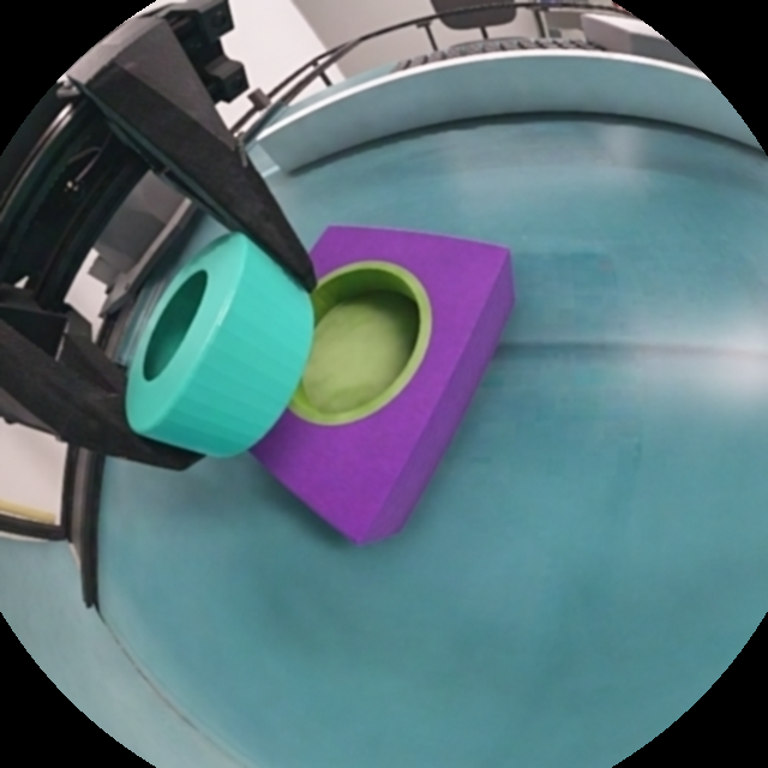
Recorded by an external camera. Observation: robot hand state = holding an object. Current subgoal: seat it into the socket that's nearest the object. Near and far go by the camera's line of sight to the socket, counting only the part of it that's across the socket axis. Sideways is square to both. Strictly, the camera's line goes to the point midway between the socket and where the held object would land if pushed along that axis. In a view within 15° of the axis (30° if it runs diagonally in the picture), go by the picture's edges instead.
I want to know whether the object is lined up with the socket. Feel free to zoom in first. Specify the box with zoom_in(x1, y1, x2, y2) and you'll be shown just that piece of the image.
zoom_in(40, 220, 480, 660)
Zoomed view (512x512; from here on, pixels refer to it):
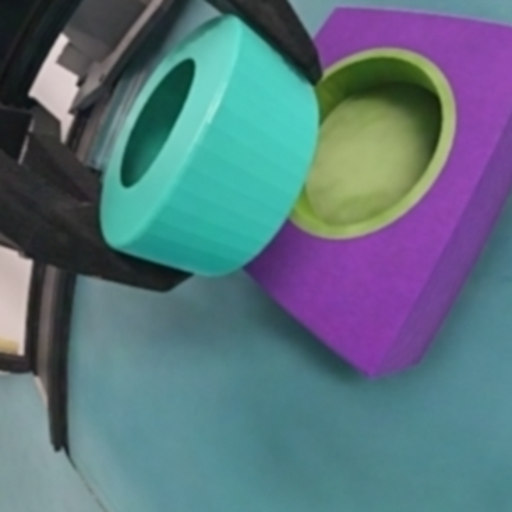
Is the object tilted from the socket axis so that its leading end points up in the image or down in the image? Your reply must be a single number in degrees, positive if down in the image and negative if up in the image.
0
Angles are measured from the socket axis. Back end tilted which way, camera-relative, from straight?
Away from the camera.
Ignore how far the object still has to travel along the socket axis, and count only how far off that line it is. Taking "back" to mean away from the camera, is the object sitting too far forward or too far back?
too far back
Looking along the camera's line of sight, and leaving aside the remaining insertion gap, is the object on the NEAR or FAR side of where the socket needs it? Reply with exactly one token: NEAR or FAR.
FAR
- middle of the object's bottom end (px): (234, 165)
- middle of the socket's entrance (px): (351, 132)
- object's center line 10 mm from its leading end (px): (193, 143)
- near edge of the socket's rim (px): (425, 172)
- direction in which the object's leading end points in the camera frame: [0.45, 0.35, 0.82]
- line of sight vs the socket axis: 43°
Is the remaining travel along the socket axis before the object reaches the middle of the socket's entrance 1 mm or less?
no
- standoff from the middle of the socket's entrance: 21.0 mm
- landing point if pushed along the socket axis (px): (300, 199)
